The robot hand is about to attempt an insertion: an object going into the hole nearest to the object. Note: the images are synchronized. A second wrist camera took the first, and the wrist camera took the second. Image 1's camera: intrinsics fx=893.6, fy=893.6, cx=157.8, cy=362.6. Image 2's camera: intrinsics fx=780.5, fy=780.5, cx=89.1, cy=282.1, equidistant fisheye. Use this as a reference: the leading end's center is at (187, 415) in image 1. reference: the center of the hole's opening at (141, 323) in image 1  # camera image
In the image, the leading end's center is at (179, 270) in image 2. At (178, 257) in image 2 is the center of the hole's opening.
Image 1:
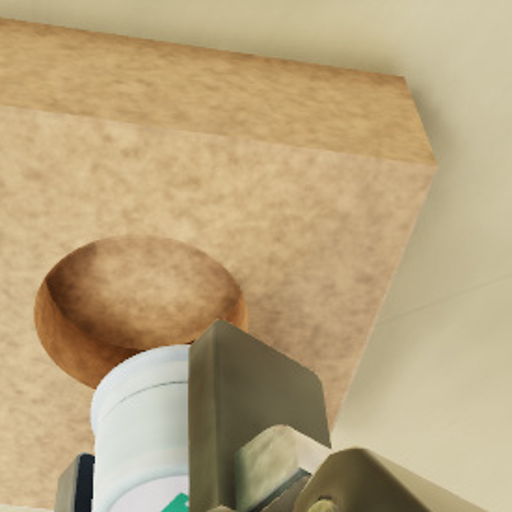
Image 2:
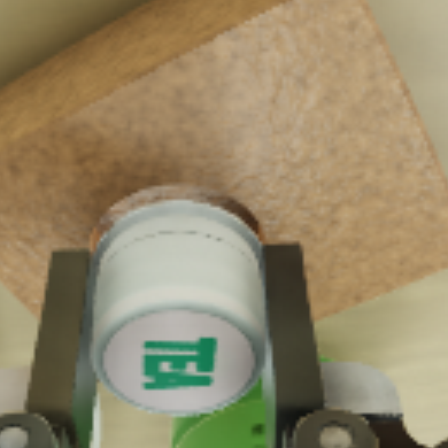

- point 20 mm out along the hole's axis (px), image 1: (135, 403)
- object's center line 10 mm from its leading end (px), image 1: (187, 459)
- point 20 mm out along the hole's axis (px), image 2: (179, 325)
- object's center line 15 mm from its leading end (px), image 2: (179, 327)
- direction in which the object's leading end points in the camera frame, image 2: [0.08, -0.67, 0.73]
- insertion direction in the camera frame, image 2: [0.08, -0.69, 0.72]
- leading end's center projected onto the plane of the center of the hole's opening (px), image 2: (178, 217)
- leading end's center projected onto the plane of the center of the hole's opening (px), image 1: (187, 352)

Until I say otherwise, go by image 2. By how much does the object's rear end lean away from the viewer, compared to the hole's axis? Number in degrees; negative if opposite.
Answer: -1

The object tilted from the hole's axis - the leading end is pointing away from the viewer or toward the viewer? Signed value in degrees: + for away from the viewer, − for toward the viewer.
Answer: 1

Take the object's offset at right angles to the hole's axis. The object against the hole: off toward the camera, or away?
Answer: toward the camera

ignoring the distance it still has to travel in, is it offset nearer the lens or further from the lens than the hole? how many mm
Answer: nearer the lens, 10.8 mm

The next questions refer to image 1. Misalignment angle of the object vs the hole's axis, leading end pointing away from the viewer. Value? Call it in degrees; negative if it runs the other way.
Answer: 0
